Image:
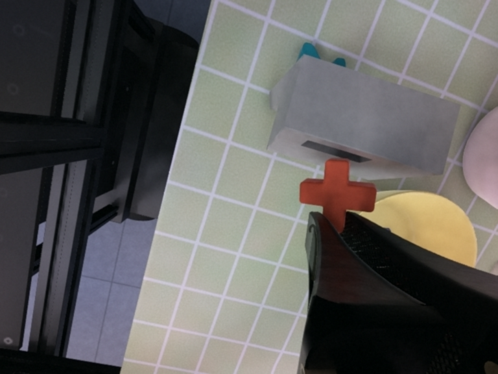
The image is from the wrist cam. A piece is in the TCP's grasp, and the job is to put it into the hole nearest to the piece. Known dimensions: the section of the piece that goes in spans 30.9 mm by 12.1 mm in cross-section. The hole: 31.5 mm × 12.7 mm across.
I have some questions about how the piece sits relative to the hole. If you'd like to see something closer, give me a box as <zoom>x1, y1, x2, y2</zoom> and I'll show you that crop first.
<zoom>260, 100, 430, 270</zoom>
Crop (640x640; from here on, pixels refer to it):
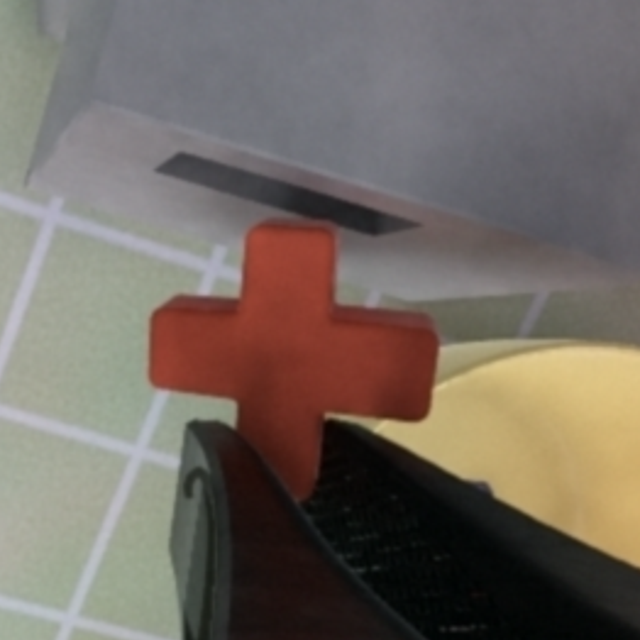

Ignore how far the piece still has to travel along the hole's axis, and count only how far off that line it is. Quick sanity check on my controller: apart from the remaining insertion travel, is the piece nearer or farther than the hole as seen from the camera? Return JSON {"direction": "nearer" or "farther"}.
{"direction": "nearer"}

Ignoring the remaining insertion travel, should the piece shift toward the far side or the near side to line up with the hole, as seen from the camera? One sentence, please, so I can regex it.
It should shift toward the far side.

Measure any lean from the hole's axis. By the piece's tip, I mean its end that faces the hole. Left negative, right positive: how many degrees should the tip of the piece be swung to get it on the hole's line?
11°

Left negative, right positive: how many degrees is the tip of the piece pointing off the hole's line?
-11°

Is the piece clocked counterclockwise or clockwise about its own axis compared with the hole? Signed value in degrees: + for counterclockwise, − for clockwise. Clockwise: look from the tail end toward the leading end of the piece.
+28

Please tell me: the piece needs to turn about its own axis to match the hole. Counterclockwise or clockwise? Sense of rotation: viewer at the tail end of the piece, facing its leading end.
clockwise

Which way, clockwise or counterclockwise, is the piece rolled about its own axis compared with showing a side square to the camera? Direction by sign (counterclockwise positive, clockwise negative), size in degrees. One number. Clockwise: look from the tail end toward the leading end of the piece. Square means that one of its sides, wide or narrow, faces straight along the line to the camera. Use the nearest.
+5

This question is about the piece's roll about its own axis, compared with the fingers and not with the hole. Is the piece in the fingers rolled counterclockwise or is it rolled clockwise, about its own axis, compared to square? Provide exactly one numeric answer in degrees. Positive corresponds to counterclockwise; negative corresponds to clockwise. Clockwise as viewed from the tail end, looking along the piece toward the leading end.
+27

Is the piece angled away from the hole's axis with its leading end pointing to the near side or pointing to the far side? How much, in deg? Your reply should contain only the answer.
near side, 18°

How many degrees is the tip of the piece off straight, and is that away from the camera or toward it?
18°, toward the camera
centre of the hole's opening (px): (283, 196)
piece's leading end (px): (294, 221)
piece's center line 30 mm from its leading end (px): (277, 457)
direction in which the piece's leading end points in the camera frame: [-0.01, -0.98, -0.21]
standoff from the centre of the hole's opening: 3.9 mm
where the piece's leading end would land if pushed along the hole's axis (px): (303, 190)
